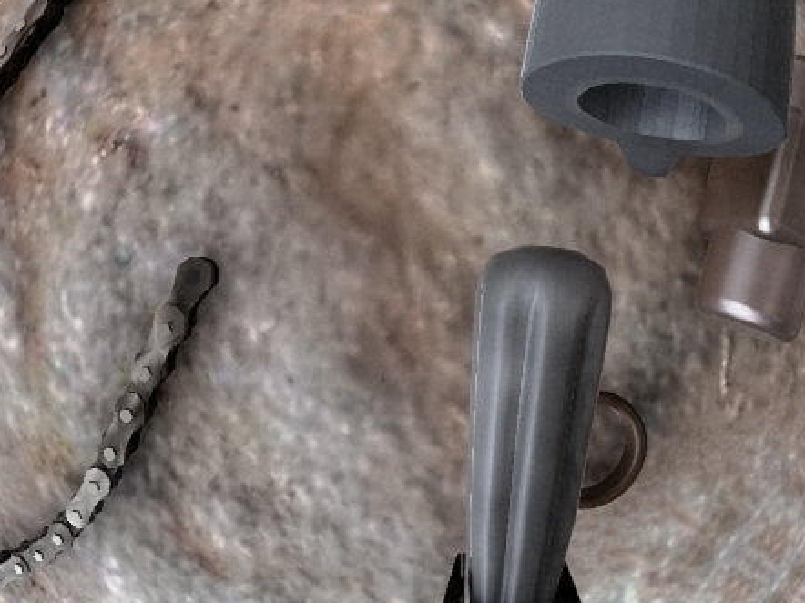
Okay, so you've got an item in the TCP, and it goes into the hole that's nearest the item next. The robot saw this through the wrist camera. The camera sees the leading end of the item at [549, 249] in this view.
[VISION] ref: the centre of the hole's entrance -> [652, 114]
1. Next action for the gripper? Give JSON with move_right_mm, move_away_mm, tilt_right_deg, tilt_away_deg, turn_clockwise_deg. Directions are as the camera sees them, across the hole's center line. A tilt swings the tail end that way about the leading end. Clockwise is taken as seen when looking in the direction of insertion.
{"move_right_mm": 12.9, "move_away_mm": 5.7, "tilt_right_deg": -3, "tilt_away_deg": 2, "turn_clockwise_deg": 0}
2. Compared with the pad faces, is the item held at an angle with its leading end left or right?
right
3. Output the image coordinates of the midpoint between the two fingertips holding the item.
[509, 554]
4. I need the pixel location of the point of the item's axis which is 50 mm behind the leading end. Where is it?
[518, 537]
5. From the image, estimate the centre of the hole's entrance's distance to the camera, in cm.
9.2 cm
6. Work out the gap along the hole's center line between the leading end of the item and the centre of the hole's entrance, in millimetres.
27.9 mm
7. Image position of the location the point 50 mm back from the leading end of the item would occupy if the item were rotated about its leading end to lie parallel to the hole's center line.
[504, 530]
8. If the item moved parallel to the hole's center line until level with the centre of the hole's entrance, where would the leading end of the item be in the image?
[575, 88]
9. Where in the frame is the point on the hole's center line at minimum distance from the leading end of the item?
[628, 265]
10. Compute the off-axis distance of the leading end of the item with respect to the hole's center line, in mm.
14.1 mm
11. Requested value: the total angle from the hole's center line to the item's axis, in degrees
4°
